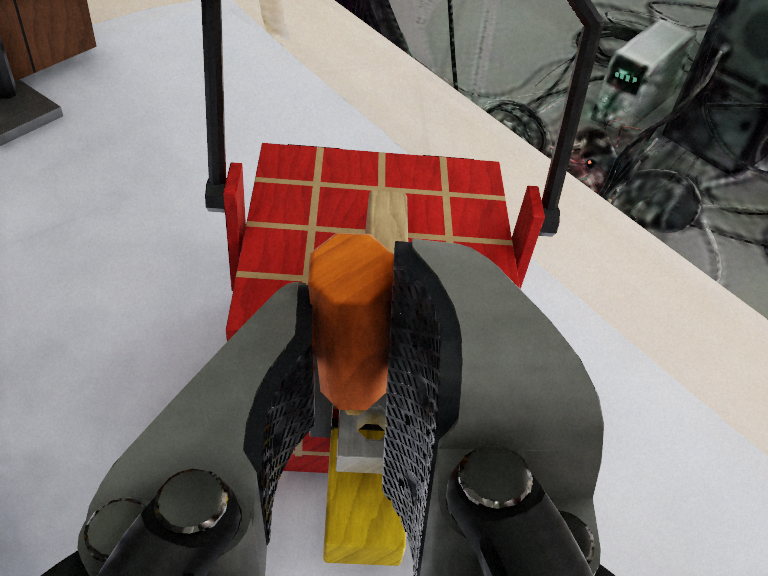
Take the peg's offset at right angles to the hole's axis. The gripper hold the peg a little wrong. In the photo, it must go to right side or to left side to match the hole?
Right side
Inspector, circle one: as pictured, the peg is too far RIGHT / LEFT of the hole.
Left
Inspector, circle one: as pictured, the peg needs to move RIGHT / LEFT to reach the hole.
Right
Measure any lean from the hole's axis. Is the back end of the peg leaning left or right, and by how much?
Left, 2°
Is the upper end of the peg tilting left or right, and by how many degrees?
Left, 2 degrees
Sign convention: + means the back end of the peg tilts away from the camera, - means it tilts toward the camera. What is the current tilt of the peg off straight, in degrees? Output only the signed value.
-13
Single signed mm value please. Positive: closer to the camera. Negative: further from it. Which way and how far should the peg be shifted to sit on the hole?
-2.6
